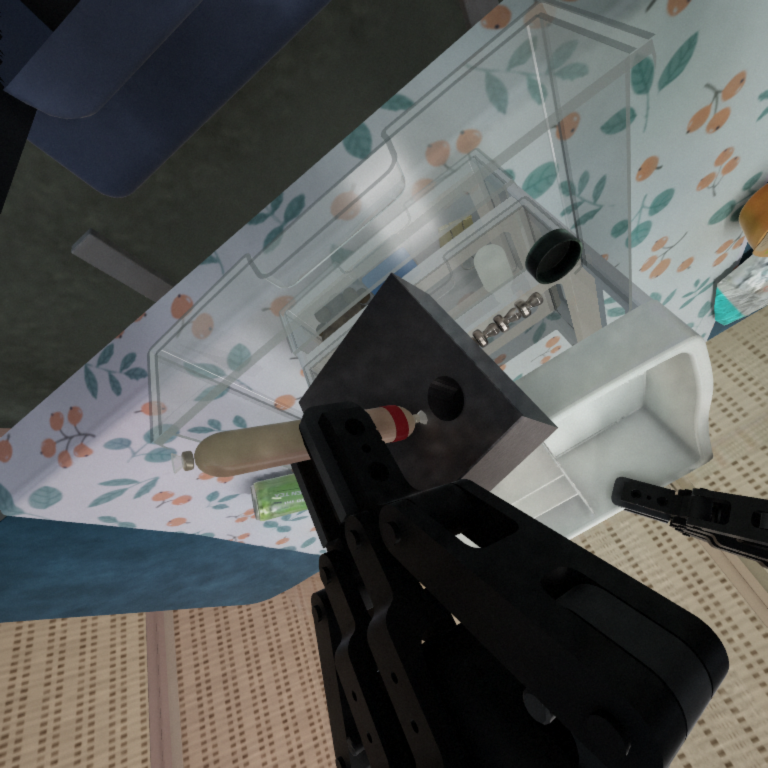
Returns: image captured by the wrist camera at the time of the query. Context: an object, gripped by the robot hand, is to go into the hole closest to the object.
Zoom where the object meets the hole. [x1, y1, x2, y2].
[340, 350, 500, 510]
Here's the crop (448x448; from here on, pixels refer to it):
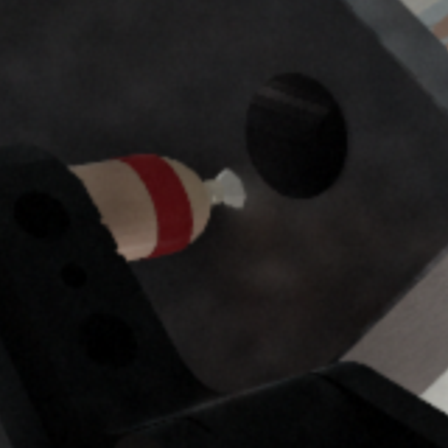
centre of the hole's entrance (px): [294, 134]
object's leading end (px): [232, 188]
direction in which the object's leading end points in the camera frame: [0.82, -0.09, 0.56]
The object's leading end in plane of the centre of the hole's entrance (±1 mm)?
yes
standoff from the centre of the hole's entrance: 1.0 mm
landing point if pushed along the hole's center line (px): [236, 189]
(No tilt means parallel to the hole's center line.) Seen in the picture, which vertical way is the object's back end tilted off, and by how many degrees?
Down, 19°
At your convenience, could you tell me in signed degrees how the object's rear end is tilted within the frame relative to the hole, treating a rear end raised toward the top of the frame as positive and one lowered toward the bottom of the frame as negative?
-19°
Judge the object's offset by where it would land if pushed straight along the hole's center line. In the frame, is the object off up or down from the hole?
down
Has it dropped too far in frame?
Yes
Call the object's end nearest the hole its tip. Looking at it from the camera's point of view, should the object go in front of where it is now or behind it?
front
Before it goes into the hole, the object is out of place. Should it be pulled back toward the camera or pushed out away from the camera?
Pulled back
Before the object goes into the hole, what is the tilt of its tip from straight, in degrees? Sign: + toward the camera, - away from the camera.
+9°
